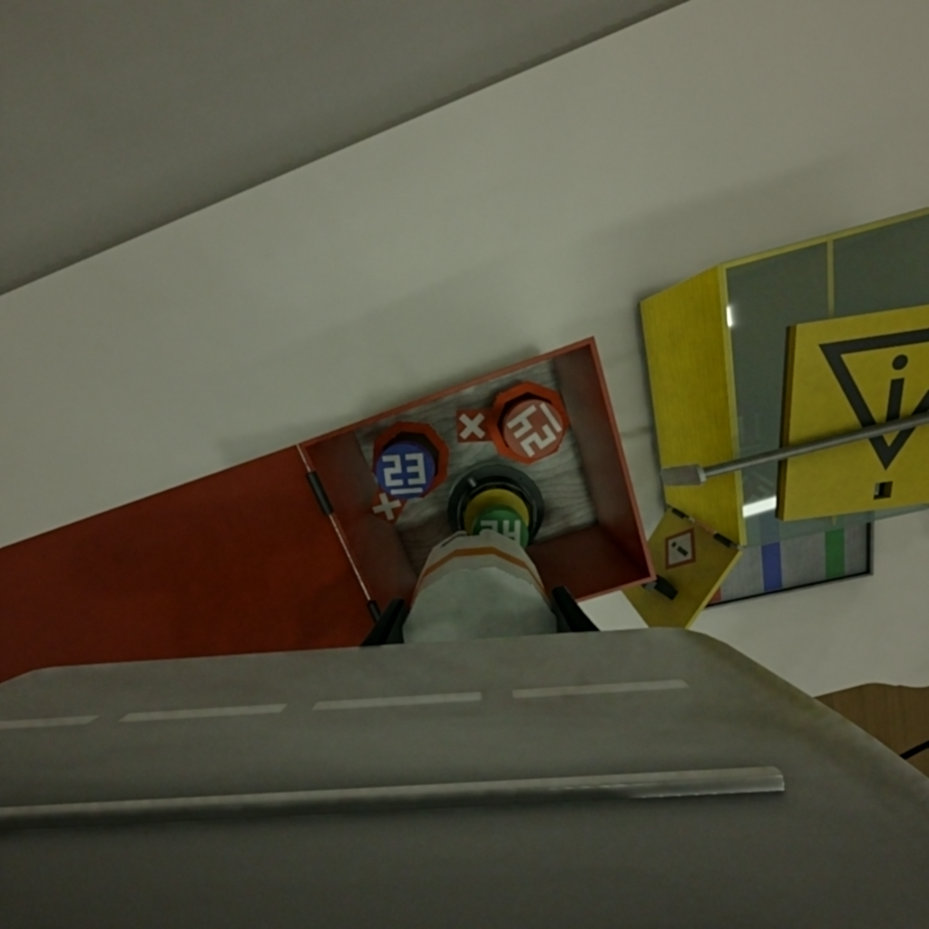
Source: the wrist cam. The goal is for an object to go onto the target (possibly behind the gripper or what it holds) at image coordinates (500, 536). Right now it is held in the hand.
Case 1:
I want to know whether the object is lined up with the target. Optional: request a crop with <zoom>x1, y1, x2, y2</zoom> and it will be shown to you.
<zoom>310, 490, 560, 740</zoom>
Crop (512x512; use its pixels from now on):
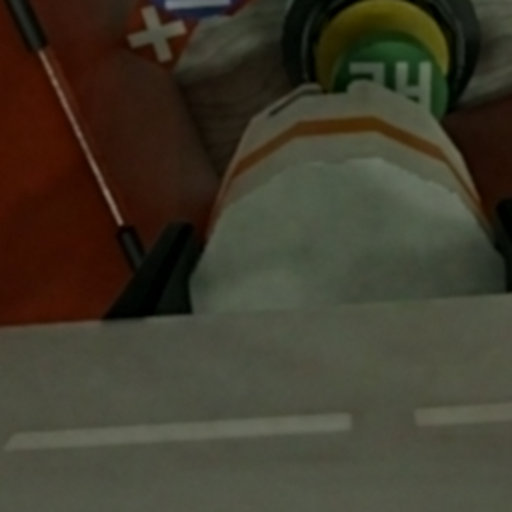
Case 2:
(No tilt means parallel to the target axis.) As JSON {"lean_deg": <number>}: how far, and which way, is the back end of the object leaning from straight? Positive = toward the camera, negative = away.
{"lean_deg": 6}
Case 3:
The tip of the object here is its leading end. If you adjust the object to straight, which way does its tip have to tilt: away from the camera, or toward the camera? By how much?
Toward the camera, 6 degrees
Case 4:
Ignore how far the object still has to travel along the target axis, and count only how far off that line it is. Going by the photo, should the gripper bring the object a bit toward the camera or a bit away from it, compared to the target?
A bit toward the camera, 18 mm.
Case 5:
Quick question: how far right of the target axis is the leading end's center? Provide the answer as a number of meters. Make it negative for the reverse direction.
-0.016
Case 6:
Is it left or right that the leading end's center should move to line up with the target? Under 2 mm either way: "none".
Right
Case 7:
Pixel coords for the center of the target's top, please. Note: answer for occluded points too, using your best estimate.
(389, 95)
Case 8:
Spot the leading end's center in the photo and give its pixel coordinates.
(345, 194)
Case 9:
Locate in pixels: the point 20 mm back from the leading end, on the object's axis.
(346, 234)
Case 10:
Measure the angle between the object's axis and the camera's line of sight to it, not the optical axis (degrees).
27
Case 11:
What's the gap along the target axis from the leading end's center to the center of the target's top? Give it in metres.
0.019 m
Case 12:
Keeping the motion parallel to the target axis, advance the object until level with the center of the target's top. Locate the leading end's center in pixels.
(343, 157)
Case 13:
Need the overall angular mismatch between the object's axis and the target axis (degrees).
6
